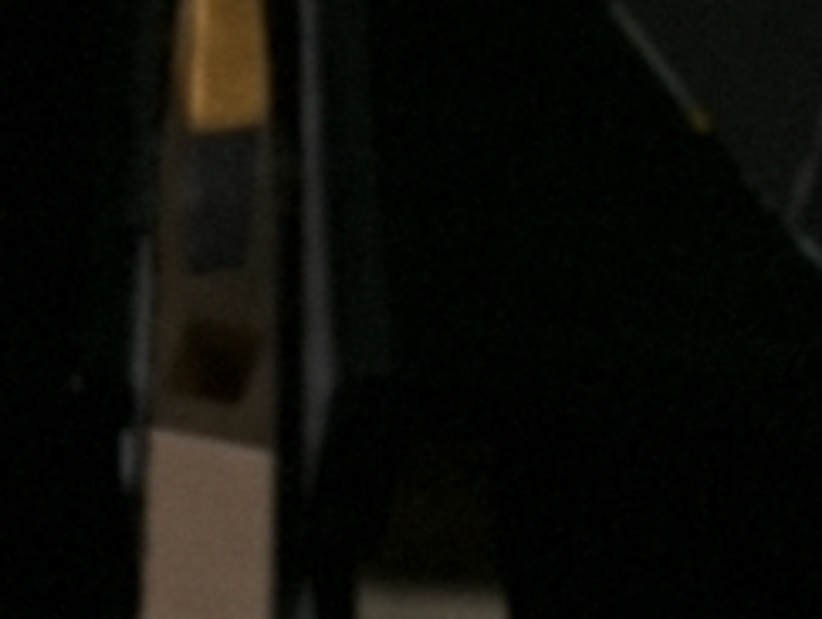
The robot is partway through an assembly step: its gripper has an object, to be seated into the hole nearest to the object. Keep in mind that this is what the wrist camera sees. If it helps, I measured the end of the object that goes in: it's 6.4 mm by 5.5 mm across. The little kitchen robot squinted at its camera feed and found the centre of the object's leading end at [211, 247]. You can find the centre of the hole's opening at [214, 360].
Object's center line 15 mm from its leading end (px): [217, 120]
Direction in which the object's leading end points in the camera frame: [-0.05, 0.70, 0.71]
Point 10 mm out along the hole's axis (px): [202, 286]
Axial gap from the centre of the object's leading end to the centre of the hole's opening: 8.0 mm
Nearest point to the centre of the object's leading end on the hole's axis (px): [204, 301]
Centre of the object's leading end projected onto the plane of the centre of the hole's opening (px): [220, 307]

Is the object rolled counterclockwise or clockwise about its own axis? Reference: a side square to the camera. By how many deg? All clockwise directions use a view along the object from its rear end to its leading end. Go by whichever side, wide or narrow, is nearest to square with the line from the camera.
Counterclockwise, 14.9°

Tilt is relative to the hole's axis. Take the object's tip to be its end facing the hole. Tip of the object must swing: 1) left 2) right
2

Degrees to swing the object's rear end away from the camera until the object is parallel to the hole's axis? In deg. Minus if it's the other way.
-0.2

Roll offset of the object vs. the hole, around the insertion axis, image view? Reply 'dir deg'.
ccw 29.3

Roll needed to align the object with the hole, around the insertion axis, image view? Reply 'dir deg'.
cw 29.3

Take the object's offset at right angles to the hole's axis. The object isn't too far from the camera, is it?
Yes, it is.

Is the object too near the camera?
No
